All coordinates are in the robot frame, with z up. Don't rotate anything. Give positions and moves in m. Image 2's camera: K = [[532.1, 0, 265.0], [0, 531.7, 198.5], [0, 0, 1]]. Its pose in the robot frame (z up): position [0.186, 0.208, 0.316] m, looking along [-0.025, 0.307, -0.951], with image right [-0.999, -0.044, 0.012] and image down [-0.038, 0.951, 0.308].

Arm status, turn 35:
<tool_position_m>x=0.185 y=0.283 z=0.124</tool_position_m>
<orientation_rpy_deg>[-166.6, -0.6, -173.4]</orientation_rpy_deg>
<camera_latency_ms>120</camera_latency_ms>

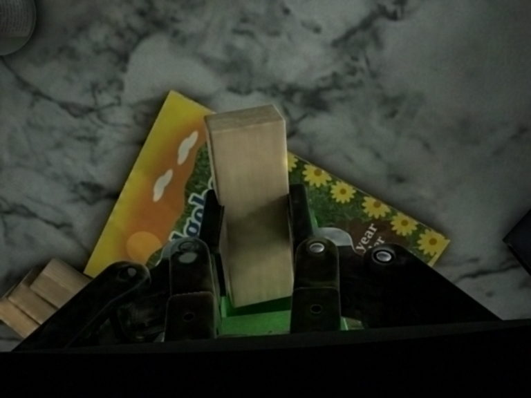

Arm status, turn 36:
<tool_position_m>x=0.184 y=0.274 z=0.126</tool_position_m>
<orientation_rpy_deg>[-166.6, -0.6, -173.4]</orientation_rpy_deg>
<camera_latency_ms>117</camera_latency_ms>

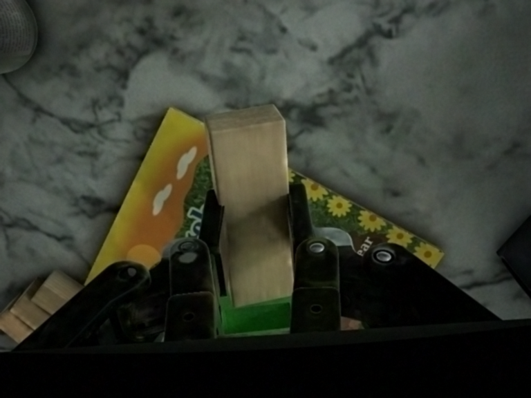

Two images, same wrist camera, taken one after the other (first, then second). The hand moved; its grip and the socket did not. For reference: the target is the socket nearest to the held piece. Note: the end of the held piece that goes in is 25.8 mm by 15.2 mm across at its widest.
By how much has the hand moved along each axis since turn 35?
x=-0.001 y=-0.009 z=0.002
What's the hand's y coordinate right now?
0.274 m
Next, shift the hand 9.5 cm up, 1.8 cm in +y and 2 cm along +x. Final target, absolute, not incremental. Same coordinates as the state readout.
x=0.204 y=0.292 z=0.221
